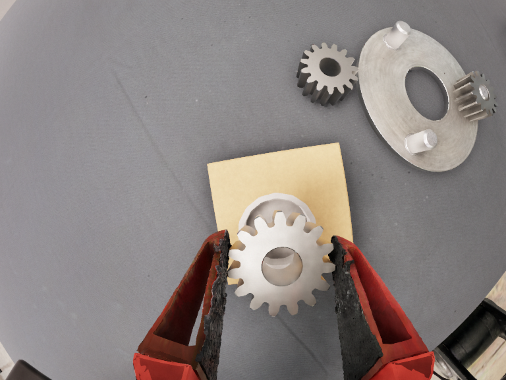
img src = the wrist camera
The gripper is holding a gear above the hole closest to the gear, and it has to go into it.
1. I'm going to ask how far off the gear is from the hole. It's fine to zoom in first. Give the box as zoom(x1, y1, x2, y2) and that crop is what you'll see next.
zoom(200, 170, 360, 330)
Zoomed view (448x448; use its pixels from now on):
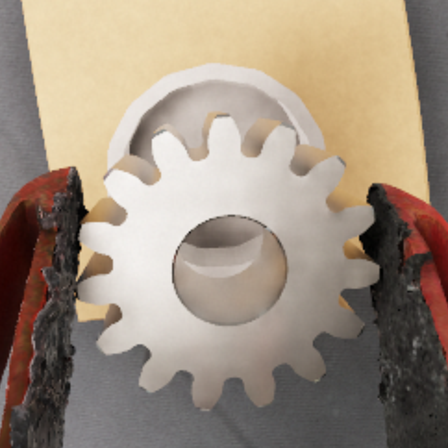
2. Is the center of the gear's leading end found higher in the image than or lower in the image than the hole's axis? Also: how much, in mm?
Lower, 2.7 mm
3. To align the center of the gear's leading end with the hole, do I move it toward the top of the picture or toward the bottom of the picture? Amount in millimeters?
Up, 2.7 mm
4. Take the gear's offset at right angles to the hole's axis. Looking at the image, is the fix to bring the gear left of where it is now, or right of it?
The fix is to bring it right.
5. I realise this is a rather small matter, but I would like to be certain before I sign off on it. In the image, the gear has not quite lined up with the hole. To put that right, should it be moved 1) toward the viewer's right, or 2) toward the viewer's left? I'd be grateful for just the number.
1
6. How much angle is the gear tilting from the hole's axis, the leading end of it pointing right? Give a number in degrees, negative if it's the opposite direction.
-1
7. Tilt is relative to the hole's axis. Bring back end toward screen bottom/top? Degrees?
Toward screen bottom, 5°
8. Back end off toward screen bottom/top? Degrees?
Toward screen top, 5°
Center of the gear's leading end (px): (219, 235)
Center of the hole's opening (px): (217, 176)
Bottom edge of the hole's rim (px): (216, 267)
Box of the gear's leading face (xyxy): [97, 112, 340, 349]
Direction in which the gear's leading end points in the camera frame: [0.05, 0.07, 1.00]
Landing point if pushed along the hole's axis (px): (212, 187)
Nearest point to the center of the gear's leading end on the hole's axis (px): (226, 219)
